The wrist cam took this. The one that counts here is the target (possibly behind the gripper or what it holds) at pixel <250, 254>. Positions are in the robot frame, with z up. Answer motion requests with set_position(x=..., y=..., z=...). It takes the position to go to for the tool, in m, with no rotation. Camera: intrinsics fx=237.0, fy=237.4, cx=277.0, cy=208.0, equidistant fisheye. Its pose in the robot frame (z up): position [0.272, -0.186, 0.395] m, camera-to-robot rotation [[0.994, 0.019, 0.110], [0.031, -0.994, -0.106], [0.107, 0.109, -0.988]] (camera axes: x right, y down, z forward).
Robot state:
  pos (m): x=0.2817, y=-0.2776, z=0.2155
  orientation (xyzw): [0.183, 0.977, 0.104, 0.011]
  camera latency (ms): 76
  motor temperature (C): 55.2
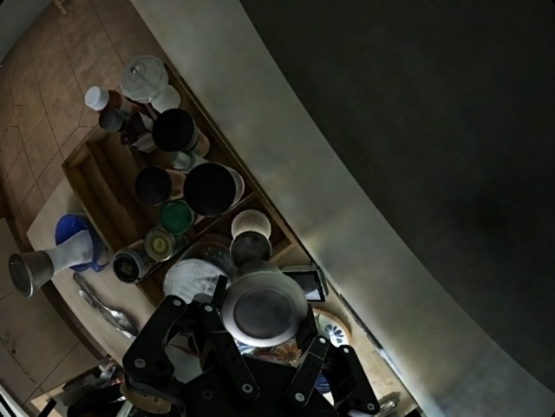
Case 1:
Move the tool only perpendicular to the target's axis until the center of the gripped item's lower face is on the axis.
set_position(x=0.2742, y=-0.2591, z=0.2155)
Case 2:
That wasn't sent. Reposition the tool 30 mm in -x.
set_position(x=0.2517, y=-0.2776, z=0.2155)
